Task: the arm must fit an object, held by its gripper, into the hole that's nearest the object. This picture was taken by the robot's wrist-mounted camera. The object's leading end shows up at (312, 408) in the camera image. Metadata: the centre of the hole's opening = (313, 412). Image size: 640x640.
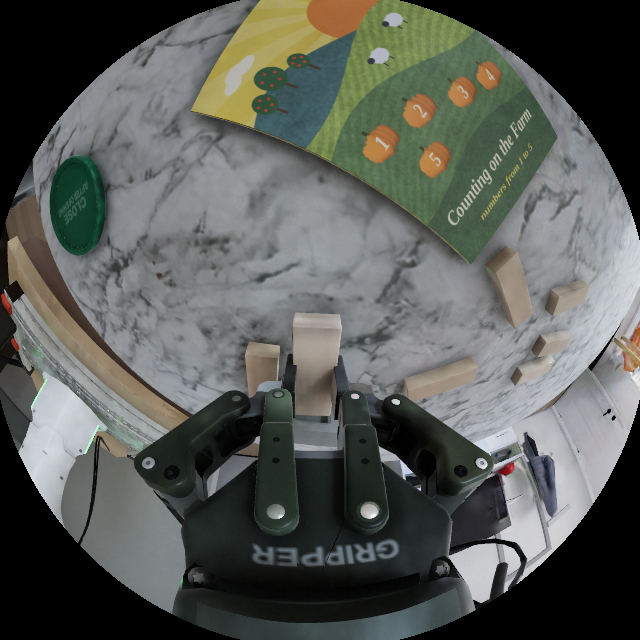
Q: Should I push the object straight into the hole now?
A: No. Tilt the object's back end 9° right and 3° to the near side, pivoting on its leading end. Move the object 7 mm to the far side. Then guide it straight in.
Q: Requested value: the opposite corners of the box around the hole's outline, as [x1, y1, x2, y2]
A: [294, 400, 331, 423]
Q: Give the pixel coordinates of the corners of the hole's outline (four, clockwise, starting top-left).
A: (296, 400), (331, 404), (331, 423), (294, 419)
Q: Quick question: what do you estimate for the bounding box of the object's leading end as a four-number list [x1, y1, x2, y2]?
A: [294, 399, 330, 416]
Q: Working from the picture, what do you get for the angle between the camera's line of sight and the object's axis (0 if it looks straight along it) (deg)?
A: 37
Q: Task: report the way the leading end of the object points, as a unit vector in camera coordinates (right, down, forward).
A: [-0.05, 0.86, 0.51]
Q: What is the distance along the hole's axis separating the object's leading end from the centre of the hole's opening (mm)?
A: 16
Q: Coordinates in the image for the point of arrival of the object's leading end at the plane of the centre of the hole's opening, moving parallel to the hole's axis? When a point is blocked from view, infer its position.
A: (309, 418)
